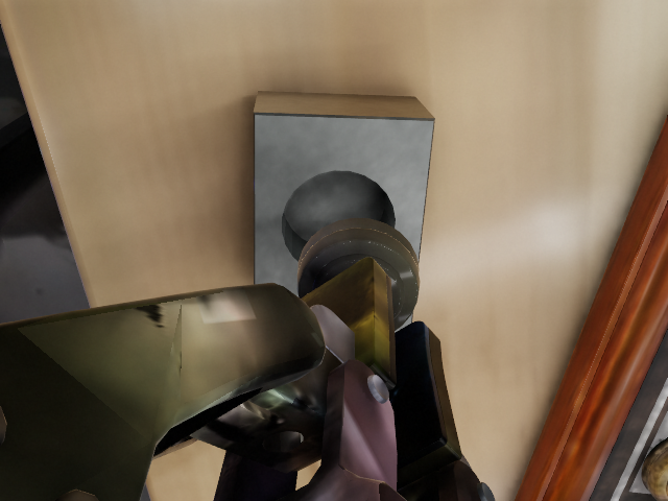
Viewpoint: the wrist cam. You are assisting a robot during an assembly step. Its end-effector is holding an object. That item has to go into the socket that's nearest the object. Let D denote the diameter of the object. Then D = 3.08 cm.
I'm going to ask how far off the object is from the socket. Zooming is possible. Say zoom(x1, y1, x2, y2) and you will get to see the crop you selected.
zoom(190, 170, 420, 400)
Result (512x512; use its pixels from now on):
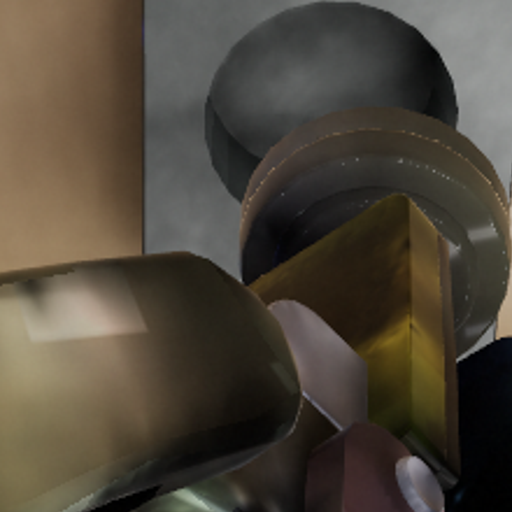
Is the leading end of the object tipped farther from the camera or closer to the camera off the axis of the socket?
closer
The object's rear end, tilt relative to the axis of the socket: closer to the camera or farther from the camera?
farther
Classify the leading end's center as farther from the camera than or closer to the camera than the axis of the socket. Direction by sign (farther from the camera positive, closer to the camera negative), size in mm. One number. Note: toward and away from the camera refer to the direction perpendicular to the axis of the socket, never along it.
+4.4
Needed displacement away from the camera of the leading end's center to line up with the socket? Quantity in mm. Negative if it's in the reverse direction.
-4.4
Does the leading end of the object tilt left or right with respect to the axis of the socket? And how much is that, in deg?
right, 6 degrees
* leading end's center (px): (374, 228)
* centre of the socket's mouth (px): (331, 123)
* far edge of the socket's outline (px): (355, 234)
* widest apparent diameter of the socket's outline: 255 px
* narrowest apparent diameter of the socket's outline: 235 px
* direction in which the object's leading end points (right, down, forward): [0.03, -0.47, 0.88]
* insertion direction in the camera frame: [-0.06, -0.41, 0.91]
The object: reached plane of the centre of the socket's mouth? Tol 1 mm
no
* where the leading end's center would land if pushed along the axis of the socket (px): (357, 150)
